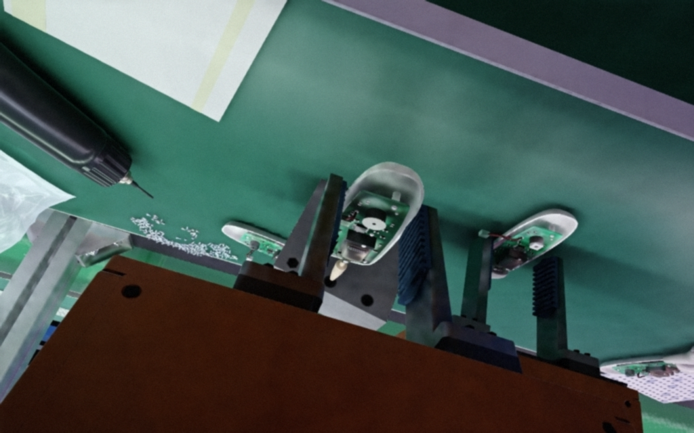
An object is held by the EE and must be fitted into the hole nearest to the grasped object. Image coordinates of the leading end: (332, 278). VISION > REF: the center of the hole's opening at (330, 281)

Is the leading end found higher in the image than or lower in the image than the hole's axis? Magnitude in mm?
lower, 1.7 mm
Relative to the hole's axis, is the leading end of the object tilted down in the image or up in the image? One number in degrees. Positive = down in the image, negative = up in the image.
0
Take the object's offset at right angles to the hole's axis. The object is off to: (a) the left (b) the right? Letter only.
a
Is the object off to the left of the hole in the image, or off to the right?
It's off to the left.
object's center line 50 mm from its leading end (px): (353, 247)
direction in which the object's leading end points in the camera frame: [-0.25, 0.45, 0.86]
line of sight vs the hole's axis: 23 degrees
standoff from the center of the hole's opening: 10.3 mm
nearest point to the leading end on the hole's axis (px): (333, 276)
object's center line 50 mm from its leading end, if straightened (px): (353, 247)
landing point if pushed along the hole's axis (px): (328, 284)
